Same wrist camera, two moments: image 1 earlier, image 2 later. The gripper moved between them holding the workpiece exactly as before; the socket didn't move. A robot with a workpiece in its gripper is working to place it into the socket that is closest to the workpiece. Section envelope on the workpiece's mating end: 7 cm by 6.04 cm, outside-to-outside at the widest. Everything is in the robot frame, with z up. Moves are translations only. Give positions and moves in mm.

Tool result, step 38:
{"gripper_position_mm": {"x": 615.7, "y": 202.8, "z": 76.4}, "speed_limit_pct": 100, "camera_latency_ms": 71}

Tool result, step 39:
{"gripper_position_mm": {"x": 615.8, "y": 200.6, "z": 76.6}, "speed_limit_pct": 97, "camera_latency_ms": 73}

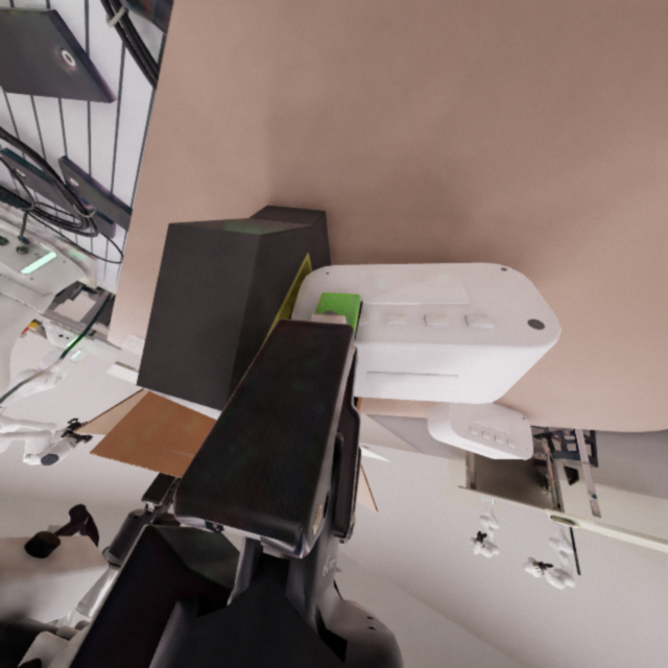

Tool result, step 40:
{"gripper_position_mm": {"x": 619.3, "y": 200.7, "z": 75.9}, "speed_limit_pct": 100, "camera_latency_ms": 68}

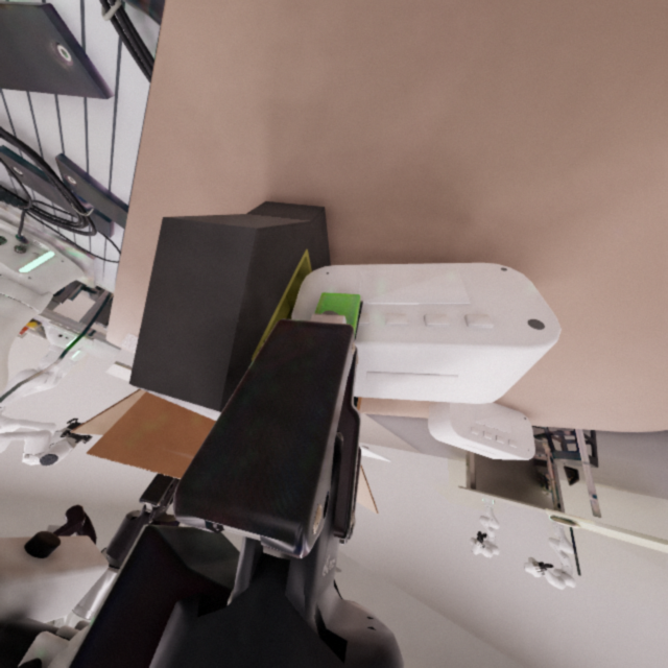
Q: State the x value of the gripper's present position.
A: 619.3
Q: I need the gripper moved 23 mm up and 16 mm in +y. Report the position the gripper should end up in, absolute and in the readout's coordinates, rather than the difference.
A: {"x": 619.3, "y": 216.7, "z": 98.9}
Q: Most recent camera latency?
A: 68 ms
